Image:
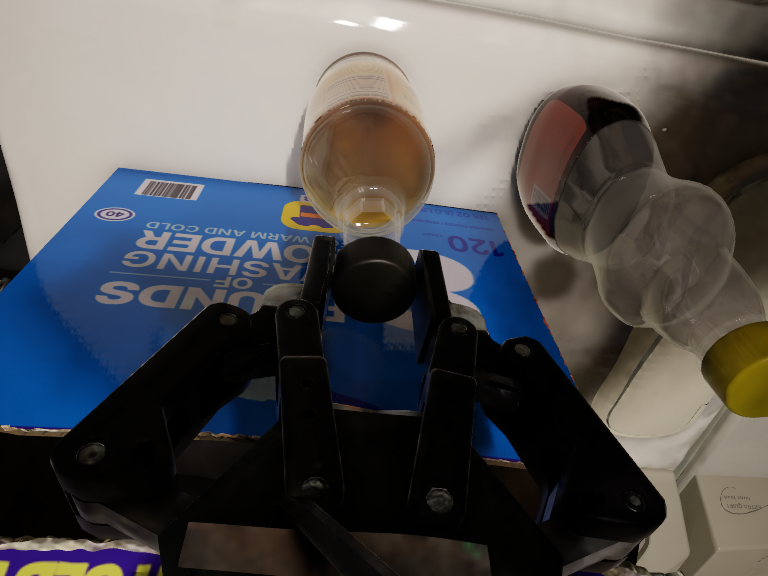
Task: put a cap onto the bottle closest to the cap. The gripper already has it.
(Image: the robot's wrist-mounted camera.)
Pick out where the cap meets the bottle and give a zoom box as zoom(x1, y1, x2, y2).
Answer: zoom(300, 170, 440, 310)
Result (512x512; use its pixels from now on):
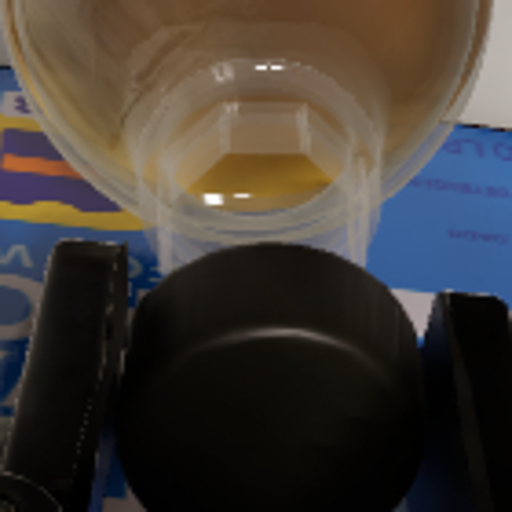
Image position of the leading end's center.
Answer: (269, 369)
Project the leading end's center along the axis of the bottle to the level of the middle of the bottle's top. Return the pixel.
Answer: (262, 238)
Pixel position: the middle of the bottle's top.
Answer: (264, 237)
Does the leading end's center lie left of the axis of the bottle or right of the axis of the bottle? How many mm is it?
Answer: Left, 0.2 mm
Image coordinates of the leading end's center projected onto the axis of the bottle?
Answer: (271, 368)
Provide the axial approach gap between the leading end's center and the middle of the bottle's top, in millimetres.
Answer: 26.4 mm
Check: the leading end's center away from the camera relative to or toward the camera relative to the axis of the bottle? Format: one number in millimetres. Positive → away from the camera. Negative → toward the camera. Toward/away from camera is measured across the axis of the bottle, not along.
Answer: 0.1
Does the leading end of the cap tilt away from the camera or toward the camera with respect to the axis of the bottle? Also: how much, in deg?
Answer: Toward, 3°
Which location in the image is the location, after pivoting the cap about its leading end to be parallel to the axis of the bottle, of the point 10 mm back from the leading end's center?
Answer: (272, 426)
